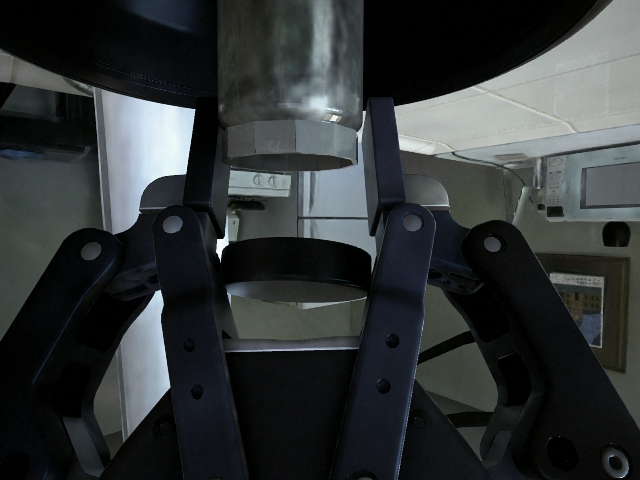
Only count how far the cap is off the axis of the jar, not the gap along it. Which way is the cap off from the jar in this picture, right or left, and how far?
Right, 1.7 mm
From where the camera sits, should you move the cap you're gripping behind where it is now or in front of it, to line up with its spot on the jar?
In front
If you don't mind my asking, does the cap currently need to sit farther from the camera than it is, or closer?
closer
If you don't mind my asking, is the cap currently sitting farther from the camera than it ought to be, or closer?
farther
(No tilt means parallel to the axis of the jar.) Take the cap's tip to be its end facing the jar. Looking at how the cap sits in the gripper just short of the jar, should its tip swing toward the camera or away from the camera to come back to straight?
Its tip should swing 17.7° toward the camera.
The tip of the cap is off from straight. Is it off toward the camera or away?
away
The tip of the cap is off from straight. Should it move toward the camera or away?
toward
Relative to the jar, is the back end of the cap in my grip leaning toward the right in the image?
No
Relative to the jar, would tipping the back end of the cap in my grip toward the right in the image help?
Yes
